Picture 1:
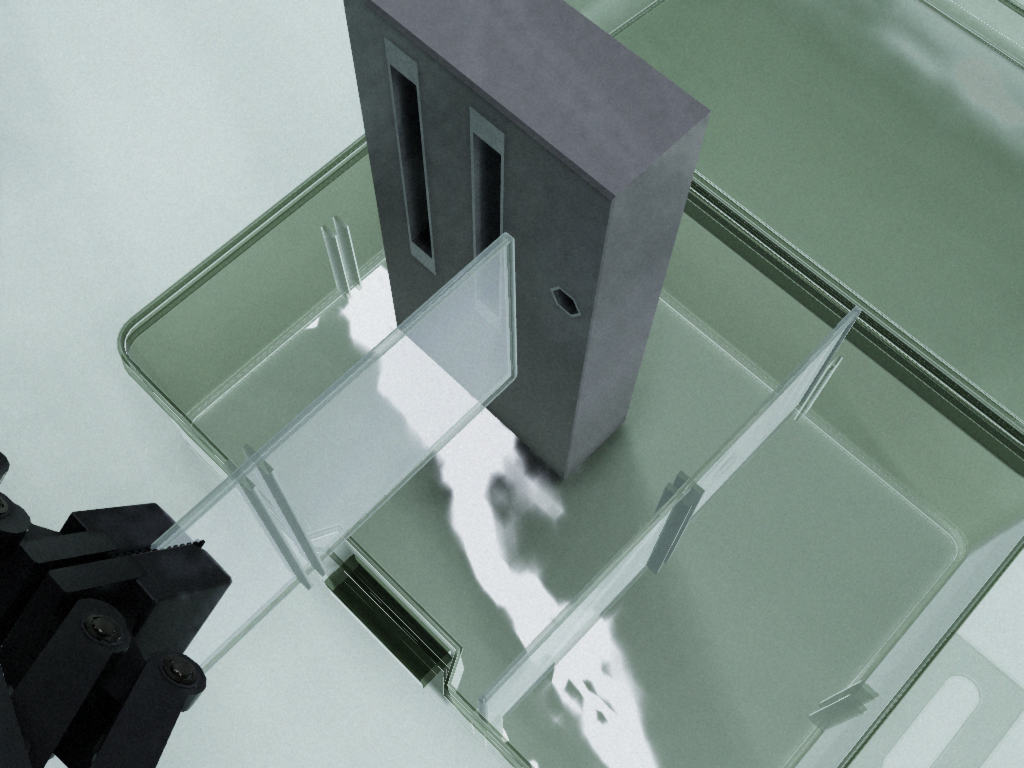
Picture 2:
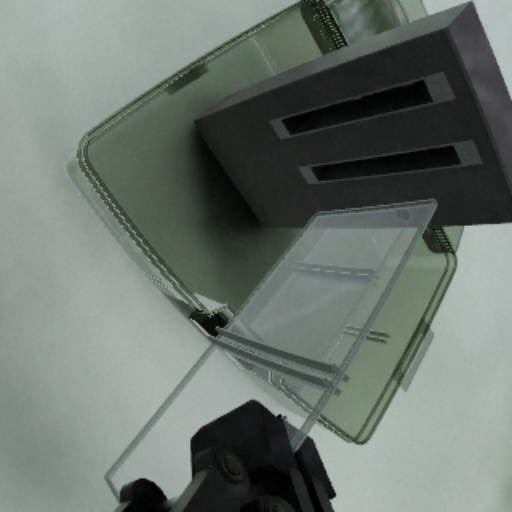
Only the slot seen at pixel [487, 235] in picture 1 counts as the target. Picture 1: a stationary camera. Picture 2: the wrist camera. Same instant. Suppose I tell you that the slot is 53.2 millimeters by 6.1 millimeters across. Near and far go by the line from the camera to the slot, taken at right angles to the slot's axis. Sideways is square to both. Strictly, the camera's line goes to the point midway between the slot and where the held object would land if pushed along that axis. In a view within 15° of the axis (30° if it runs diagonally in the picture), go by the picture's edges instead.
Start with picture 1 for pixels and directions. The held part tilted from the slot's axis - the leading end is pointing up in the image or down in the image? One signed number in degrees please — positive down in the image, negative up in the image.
-0.6

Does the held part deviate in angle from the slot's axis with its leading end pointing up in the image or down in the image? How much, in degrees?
0.6° up

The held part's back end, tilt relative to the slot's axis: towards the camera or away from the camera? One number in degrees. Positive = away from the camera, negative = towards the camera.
-0.8

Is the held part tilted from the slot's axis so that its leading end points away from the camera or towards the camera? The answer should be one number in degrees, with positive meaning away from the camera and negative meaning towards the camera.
0.8

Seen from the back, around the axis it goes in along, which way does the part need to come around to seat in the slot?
Clockwise

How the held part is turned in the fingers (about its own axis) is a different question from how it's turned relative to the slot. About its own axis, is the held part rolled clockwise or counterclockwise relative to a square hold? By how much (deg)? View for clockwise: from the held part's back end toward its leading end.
0.2° clockwise

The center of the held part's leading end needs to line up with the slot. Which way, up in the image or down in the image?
up

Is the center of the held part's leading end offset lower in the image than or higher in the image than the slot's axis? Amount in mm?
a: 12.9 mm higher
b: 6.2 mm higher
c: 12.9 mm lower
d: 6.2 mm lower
c
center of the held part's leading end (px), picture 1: [512, 311]
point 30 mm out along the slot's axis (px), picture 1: [361, 344]
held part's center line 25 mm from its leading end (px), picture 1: [411, 404]
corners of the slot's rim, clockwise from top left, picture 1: [473, 132], [500, 154], [498, 317], [477, 298]
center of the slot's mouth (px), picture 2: [376, 166]
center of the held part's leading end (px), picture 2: [369, 208]
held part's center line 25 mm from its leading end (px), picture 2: [328, 270]
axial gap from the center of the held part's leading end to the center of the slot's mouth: 5.3 mm
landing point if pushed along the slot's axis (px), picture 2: [377, 197]
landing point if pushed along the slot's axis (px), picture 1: [533, 292]
